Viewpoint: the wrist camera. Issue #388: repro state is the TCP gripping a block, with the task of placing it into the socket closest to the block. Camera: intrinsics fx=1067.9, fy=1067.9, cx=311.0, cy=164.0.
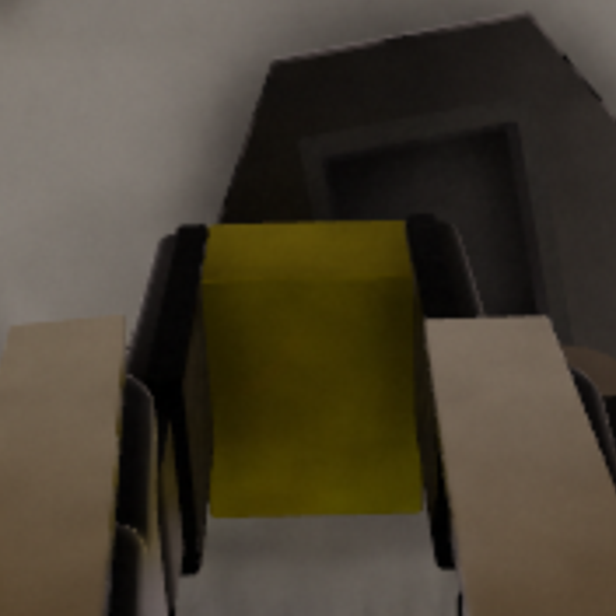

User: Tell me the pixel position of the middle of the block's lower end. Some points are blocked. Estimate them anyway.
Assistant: (312, 333)
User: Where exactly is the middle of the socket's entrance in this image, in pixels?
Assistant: (439, 255)
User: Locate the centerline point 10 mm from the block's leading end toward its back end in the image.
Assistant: (312, 371)
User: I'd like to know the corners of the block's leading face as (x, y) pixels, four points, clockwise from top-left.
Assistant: (206, 222), (411, 217), (409, 435), (219, 440)
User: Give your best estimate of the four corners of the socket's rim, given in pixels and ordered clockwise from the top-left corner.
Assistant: (320, 157), (517, 120), (556, 351), (364, 387)
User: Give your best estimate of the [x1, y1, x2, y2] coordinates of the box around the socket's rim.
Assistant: [320, 120, 556, 387]
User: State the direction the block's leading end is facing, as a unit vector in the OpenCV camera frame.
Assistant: [-0.01, -0.33, 0.94]
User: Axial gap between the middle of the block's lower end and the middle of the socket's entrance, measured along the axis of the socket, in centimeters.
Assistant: Hard to tell when looking along the axis: probably 1.20 to 2.90 cm. A look from the side would help.
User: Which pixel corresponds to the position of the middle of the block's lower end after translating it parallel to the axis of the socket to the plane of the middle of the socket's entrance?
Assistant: (311, 304)
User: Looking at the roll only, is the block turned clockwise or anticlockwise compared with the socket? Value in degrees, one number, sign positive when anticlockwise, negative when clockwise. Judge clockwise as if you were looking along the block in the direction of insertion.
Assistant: -9
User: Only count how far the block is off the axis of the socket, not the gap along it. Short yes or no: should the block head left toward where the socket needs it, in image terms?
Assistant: No
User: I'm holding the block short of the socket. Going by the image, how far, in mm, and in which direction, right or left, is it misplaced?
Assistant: 18.7 mm, left
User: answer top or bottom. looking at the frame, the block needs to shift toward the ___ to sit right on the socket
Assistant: top
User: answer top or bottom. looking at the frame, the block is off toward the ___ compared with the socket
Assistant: bottom
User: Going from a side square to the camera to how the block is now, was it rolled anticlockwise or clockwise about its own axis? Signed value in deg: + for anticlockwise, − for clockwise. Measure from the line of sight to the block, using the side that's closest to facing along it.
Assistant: 0
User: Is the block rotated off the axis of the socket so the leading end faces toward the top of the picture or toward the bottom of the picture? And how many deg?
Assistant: 12° up
